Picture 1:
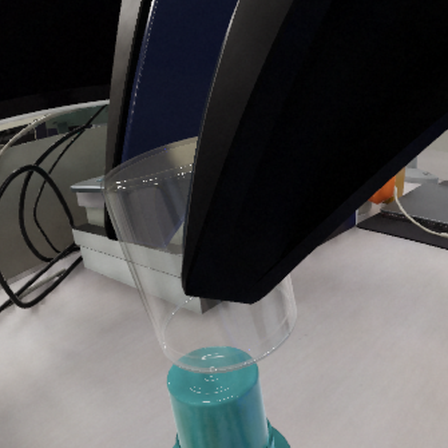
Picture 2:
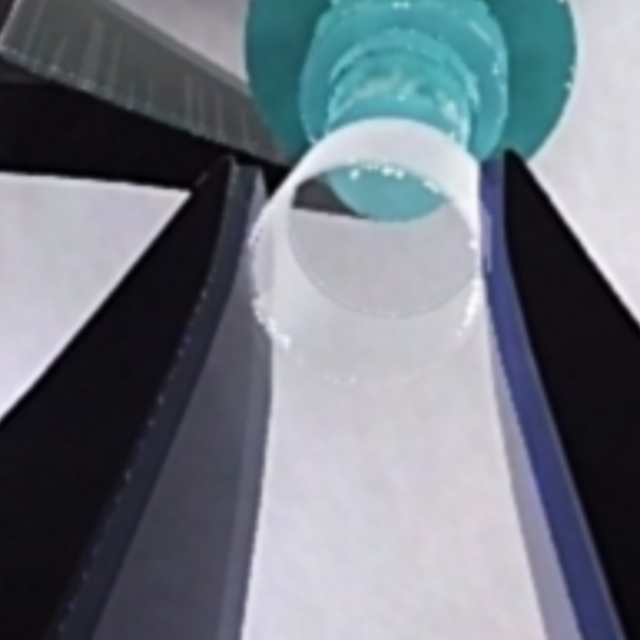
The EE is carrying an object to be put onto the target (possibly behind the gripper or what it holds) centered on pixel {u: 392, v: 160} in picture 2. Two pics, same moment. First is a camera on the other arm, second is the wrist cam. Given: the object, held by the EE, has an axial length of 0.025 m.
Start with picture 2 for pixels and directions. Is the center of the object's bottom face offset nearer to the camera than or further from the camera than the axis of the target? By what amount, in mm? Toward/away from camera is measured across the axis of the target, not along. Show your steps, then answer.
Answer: Picture 2: leading end at (389,219), target at (392,160)
Picture 1: leading end at (227,321), target at (211,371)
Let g be the gap along the axis, d the offset away from picture 2's camera, and s the offset to the right in picture 2
s ≈ 0.7 mm
In picture 2 it looks 5.9 mm out along the axis: 0.33 g + 0.94 d - 0.01 s = 5.9
In picture 1 it looks 6.8 mm out along the axis: 0.78 g + 0.15 d + 0.6 s = 6.8
Solving: g = 7.5 mm, d = 3.7 mm
Answer: Further, 3.7 mm
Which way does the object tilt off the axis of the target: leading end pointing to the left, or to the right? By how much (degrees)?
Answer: Right, 3°
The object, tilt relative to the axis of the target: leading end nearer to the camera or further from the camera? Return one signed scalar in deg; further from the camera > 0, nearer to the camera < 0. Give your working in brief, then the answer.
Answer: Leading end at (389,219)
20 mm back along its center line: (370,262)
If it were straight, that would be at (375,303)
The difference has a component of 38.3 px nearer to the camera
At about 10.52 px/mm, that's 38.3 / 10.52 = 3.6 mm
Its rear end leans asin(3.6 / 20) = 10° that way, so its leading end points further from the camera
Answer: +10
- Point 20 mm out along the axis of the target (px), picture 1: (194,246)
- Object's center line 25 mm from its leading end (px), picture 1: (178,154)
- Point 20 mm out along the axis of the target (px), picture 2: (380,232)
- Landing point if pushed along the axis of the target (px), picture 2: (393,193)
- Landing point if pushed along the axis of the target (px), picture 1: (231,361)
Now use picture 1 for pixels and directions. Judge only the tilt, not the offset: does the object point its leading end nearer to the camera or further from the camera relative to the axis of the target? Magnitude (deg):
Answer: Further, 6°
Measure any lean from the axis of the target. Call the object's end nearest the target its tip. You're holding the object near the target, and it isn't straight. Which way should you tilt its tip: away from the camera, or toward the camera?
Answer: toward
